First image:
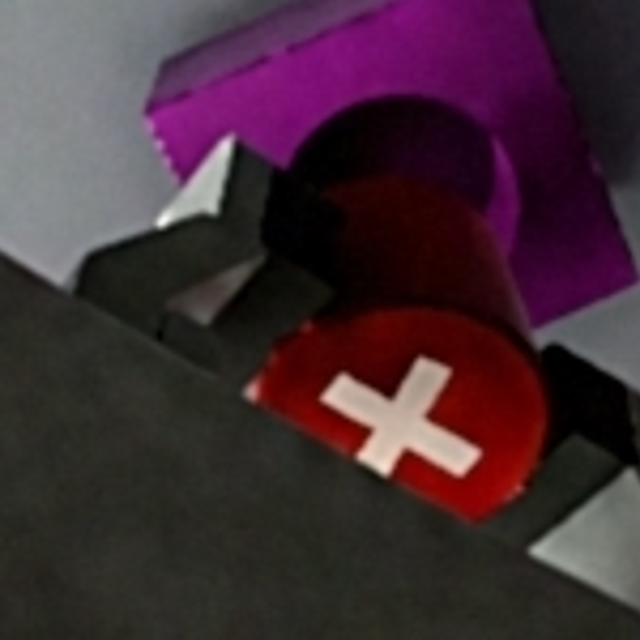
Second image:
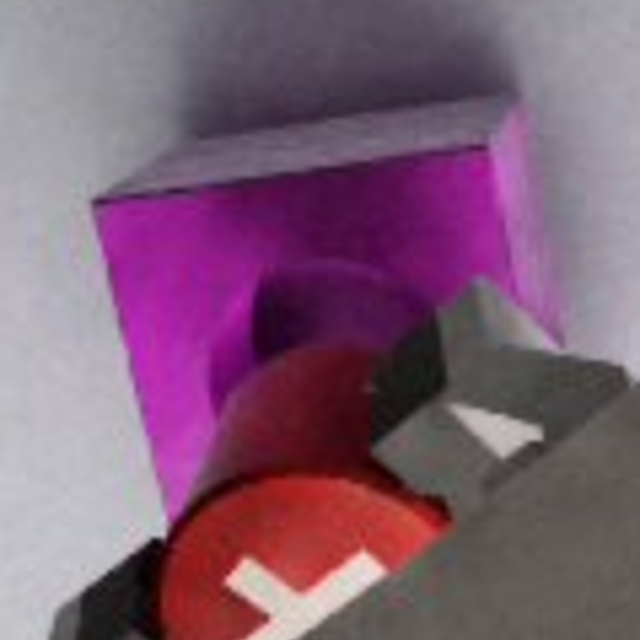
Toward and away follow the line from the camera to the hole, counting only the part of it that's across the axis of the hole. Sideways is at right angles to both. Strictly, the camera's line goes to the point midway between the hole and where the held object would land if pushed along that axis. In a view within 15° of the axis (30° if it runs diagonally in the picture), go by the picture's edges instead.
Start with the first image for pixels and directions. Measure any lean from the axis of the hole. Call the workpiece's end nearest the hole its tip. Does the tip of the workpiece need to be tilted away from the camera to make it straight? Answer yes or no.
yes
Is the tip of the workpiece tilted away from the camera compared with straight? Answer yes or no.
no
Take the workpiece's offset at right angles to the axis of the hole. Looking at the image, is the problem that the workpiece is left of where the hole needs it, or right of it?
It's left of it.
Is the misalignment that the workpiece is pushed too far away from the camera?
Yes
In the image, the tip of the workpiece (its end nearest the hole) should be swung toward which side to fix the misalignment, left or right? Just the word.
left
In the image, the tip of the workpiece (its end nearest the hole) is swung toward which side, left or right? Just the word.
right
